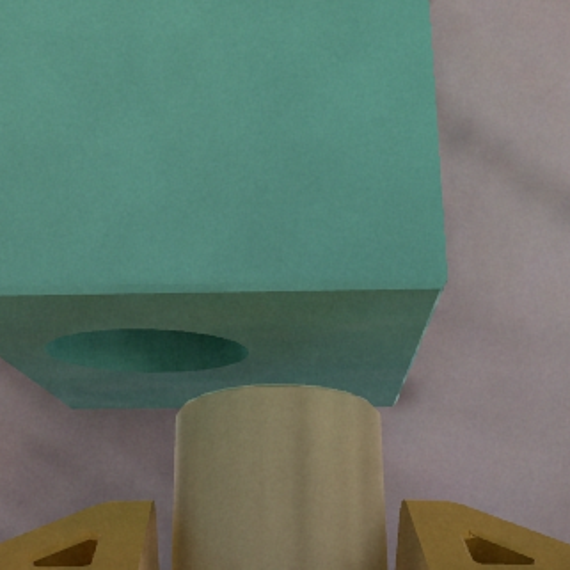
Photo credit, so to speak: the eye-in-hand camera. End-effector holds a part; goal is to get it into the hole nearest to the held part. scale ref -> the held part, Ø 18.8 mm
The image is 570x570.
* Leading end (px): (277,412)
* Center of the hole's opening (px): (147,352)
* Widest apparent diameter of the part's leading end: 204 px
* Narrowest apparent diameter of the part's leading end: 57 px
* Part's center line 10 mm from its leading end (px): (279,523)
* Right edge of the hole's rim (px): (249,353)
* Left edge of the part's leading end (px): (175,411)
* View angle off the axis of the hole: 78°
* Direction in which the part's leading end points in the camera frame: [0.01, -0.89, 0.45]
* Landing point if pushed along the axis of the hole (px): (277,346)
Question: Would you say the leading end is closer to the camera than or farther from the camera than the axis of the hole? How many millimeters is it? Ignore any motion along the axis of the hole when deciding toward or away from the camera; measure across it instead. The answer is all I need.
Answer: Closer, 3.4 mm
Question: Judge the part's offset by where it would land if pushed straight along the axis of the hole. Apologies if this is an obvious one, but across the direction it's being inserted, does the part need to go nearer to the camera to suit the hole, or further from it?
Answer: further
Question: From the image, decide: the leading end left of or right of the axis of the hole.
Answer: Right
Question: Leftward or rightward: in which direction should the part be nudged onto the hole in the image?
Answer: Leftward
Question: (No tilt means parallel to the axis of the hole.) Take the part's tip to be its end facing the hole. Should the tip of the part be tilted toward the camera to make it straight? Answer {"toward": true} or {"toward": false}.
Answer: {"toward": true}
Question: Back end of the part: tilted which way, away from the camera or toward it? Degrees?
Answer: Toward the camera, 7°
